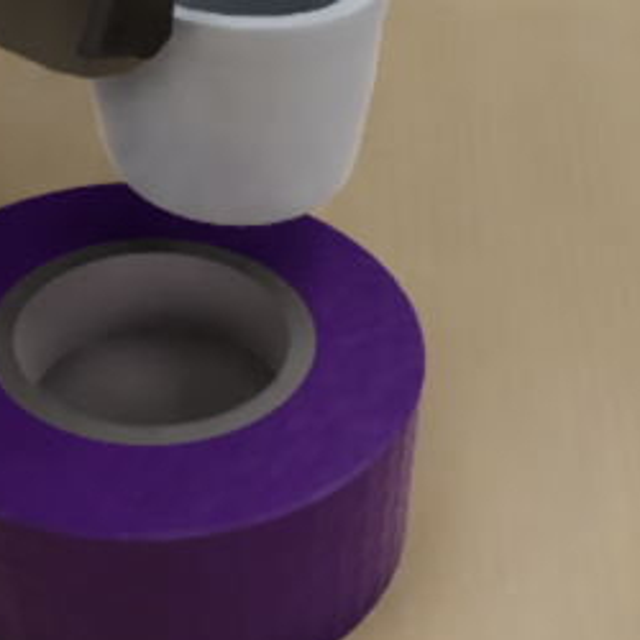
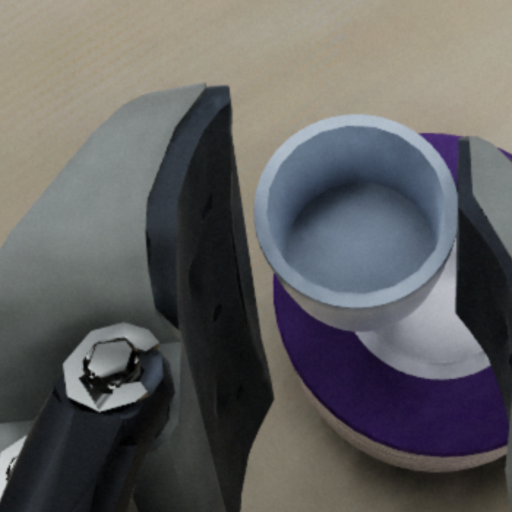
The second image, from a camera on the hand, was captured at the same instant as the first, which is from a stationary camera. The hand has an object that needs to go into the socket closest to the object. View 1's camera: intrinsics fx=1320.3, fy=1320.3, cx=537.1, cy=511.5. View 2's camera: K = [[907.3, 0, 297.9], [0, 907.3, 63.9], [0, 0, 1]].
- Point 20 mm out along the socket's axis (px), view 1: (143, 172)
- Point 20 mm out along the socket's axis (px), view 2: (440, 245)
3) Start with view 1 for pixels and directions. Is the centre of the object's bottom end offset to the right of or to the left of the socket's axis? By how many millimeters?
Right, 8.7 mm
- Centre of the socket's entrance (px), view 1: (155, 333)
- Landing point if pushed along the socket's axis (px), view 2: (361, 282)
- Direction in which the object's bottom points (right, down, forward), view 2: [0.09, 0.50, 0.86]
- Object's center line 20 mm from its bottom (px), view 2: (356, 212)
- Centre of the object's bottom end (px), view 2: (359, 256)
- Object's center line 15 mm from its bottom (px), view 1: (232, 25)
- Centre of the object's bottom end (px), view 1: (232, 159)
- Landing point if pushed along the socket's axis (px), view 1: (234, 278)
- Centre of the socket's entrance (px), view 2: (434, 280)
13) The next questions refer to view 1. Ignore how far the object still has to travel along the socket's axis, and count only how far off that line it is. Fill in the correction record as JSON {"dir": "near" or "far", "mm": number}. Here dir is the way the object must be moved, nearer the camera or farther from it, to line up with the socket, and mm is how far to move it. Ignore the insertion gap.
{"dir": "near", "mm": 9.6}
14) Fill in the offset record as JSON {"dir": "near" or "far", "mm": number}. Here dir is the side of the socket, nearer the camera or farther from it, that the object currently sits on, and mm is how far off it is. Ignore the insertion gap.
{"dir": "far", "mm": 9.6}
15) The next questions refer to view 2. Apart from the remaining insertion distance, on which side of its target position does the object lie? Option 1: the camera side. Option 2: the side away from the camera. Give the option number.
1
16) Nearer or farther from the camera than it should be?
nearer
